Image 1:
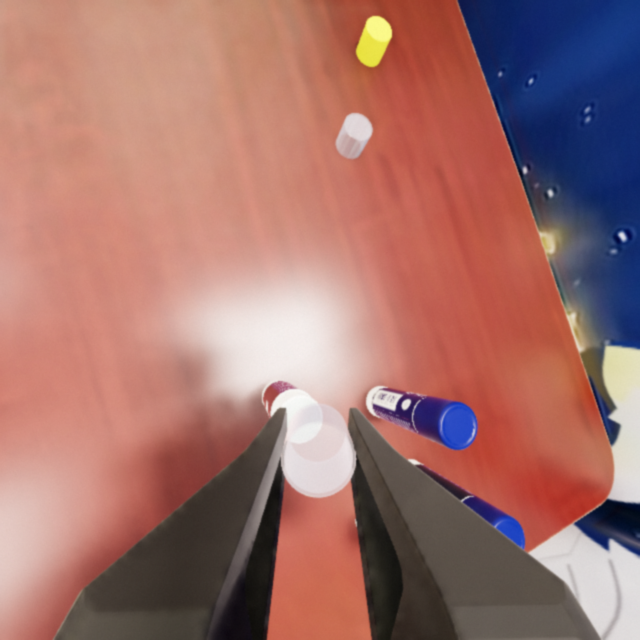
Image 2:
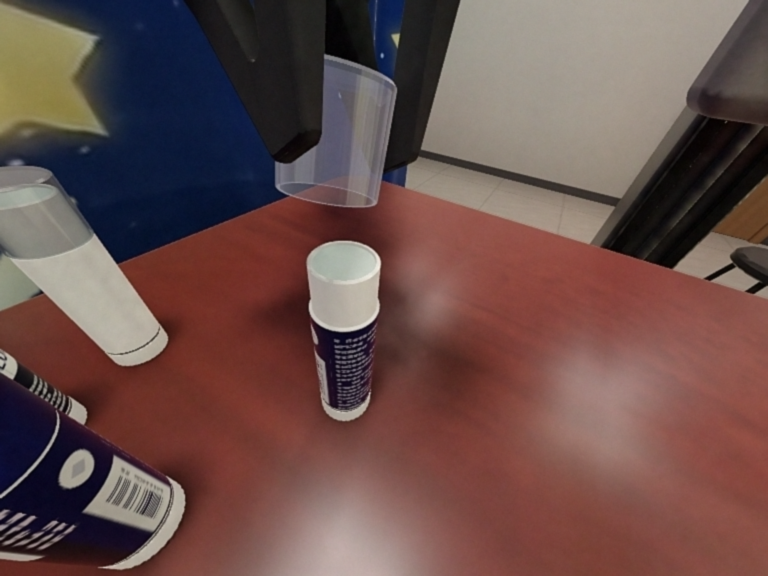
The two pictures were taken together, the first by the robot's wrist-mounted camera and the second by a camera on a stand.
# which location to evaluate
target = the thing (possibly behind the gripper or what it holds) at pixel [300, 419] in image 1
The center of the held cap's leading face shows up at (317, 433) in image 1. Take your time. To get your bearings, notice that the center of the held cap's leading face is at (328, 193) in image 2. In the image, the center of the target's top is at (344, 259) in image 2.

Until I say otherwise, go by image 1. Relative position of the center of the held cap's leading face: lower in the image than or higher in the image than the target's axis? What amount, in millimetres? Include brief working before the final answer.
Leading end at (317, 433), target at (300, 419)
Gap along the axis ≈ 20.5 mm
Pushed straight on, it lands at (306, 423)
Its miss has a component of 4.3 px toward the bottom of the picture
Scale that way ≈ 2.16 px/mm
Offset = 4.3 / 2.16 = 2.0 mm
Final answer: 2.0 mm lower
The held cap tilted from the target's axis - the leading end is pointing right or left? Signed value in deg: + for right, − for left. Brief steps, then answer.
Leading end at (317, 433)
20 mm back along its center line: (318, 454)
If it were straight, that would be at (331, 447)
The difference has a component of 12.5 px left
At about 2.77 px/mm, that's 12.5 / 2.77 = 4.5 mm
Its back end leans asin(4.5 / 20) = 13° that way, so its leading end points right
Final answer: 13
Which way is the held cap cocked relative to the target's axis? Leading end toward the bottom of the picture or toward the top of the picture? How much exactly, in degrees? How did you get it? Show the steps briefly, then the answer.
Leading end at (317, 433)
20 mm back along its center line: (318, 454)
If it were straight, that would be at (331, 447)
The difference has a component of 6.1 px toward the bottom of the picture
At about 3.0 px/mm, that's 6.1 / 3.0 = 2.0 mm
Its back end leans asin(2.0 / 20) = 6° that way, so its leading end points toward the top of the picture
Final answer: 6° up
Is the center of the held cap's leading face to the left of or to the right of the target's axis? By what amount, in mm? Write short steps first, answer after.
Leading end at (317, 433), target at (300, 419)
Gap along the axis ≈ 20.5 mm
Pushed straight on, it lands at (306, 423)
Its miss has a component of 6.3 px right
Scale that way ≈ 2.05 px/mm
Offset = 6.3 / 2.05 = 3.1 mm
Final answer: 3.1 mm right
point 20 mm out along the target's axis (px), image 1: (309, 428)
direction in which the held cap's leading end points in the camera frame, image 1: [-0.03, 0.02, 1.00]
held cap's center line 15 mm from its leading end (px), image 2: (334, 125)
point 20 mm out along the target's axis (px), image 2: (343, 196)
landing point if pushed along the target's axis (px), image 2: (332, 259)
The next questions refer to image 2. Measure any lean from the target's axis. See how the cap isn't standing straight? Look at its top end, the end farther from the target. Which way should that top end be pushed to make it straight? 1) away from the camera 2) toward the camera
2
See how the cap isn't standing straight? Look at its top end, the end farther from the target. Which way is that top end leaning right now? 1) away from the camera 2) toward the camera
1
